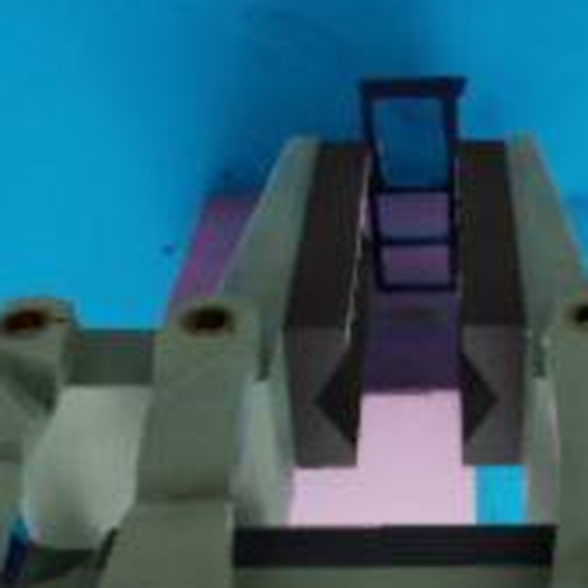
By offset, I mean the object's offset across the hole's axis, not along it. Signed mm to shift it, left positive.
5.0 mm
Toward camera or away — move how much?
2.4 mm away from the camera.
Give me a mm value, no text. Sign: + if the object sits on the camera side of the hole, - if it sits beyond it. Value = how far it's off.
2.4
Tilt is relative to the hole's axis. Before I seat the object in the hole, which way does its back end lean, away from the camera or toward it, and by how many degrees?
Toward the camera, by 3.8 degrees.
